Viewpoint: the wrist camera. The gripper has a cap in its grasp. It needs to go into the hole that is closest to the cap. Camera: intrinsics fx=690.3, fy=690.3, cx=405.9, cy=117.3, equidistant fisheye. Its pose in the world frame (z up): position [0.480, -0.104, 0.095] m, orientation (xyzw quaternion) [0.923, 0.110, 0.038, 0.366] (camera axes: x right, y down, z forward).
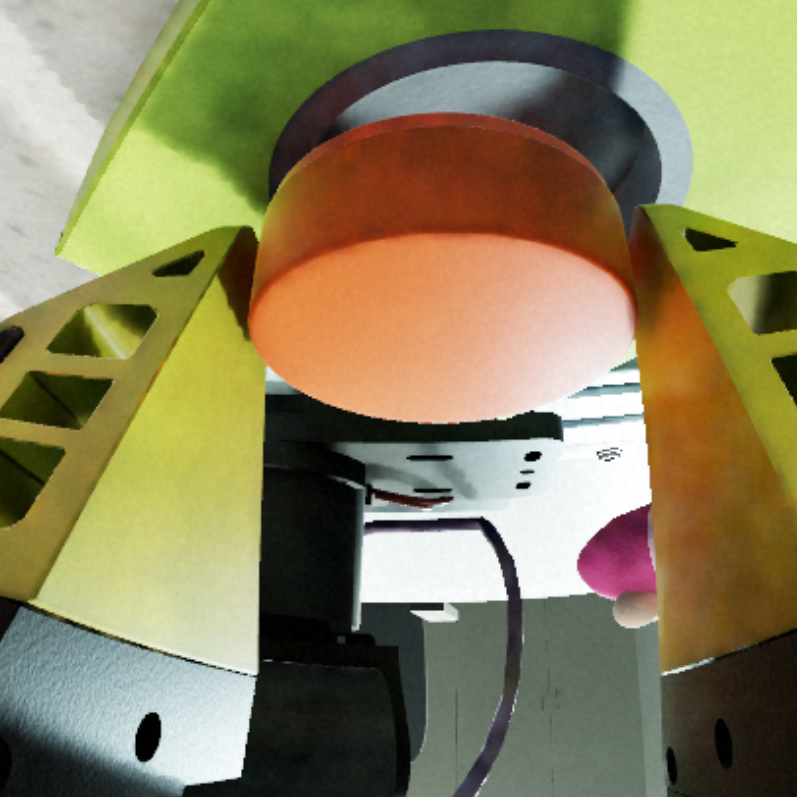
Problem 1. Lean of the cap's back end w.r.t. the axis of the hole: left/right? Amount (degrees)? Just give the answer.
0 degrees

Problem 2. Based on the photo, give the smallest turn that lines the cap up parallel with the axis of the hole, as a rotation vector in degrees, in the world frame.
[1, 1, 0]

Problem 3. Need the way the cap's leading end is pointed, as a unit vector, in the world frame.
[0.01, -0.02, -1.00]

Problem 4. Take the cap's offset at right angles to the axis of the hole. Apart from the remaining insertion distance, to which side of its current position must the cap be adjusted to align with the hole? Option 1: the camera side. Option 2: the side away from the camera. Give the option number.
1

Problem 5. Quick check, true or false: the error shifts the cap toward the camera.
False

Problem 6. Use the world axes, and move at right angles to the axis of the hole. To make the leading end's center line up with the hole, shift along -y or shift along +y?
+y

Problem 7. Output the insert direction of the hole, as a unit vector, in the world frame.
[0.00, 0.00, -1.00]

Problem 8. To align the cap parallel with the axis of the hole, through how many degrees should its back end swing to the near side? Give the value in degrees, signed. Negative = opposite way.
-1

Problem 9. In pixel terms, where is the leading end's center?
[442, 240]

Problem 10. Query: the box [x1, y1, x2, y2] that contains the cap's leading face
[270, 111, 613, 327]

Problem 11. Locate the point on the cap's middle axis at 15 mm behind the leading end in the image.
[443, 329]

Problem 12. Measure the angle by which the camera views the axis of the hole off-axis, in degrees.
51 degrees

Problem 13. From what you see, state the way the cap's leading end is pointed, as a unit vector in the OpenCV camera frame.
[0.02, -0.67, 0.74]

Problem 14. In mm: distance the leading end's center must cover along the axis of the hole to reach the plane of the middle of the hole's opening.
3 mm

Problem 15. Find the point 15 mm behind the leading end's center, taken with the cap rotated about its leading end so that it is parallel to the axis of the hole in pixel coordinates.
[444, 330]

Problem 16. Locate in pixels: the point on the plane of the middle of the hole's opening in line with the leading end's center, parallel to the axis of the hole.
[441, 223]

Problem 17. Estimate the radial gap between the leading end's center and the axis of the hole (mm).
7 mm
